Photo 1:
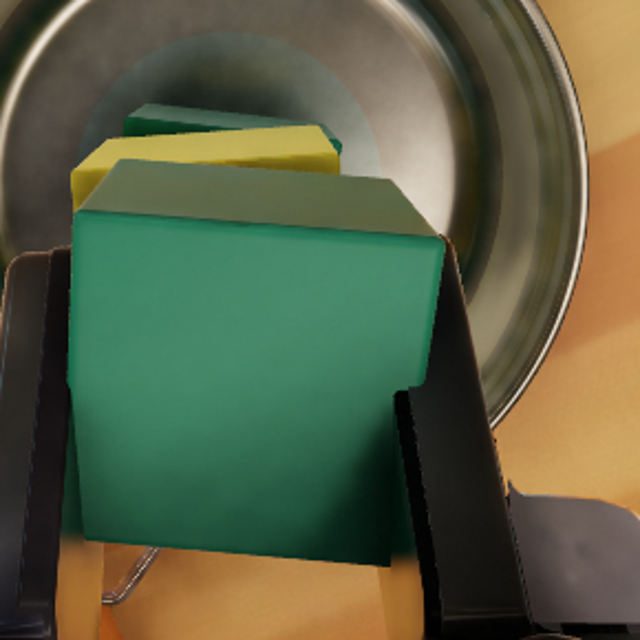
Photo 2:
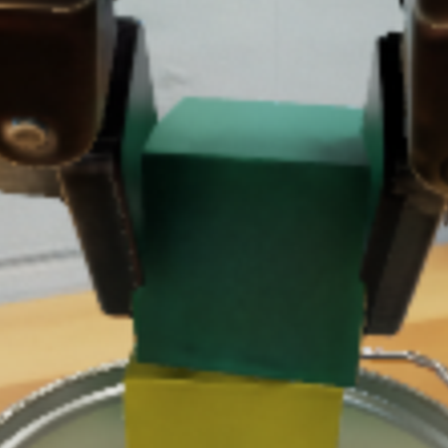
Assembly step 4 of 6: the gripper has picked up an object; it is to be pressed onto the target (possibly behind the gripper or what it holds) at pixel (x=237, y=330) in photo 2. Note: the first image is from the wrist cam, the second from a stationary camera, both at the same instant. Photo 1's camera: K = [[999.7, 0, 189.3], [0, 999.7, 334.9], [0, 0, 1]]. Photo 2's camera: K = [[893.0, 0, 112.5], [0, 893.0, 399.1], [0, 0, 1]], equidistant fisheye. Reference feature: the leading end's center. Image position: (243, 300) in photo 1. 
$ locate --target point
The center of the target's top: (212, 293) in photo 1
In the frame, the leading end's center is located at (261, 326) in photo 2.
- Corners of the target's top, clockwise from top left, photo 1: (67, 169), (342, 151), (349, 410), (94, 423)
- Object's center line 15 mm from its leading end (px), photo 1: (243, 343)
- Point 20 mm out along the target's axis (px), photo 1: (206, 350)
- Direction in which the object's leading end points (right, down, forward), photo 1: [0.05, -0.31, 0.95]
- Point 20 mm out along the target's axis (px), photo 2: (240, 197)
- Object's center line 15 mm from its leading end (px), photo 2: (264, 227)
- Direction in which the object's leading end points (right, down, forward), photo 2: [0.05, 0.84, 0.54]
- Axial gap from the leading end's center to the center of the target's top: 1.2 mm
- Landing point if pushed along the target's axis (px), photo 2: (261, 333)
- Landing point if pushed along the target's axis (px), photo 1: (243, 297)
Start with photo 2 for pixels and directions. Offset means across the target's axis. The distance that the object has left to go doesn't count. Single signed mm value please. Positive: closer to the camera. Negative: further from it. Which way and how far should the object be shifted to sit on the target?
-0.7
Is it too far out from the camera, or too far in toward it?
Too far in toward the camera, 0.7 mm.
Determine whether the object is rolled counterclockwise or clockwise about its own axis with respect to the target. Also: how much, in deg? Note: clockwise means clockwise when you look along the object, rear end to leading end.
Clockwise, 8 deg
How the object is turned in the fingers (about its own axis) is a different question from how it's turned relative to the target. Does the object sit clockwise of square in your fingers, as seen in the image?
Yes
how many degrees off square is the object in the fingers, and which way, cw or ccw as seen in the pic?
7° cw
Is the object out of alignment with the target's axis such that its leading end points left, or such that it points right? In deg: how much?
0 deg
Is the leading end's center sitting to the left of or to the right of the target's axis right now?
Right
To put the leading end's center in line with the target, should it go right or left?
Left
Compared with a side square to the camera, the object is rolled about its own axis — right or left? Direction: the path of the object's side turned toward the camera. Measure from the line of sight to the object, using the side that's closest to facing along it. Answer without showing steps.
Left
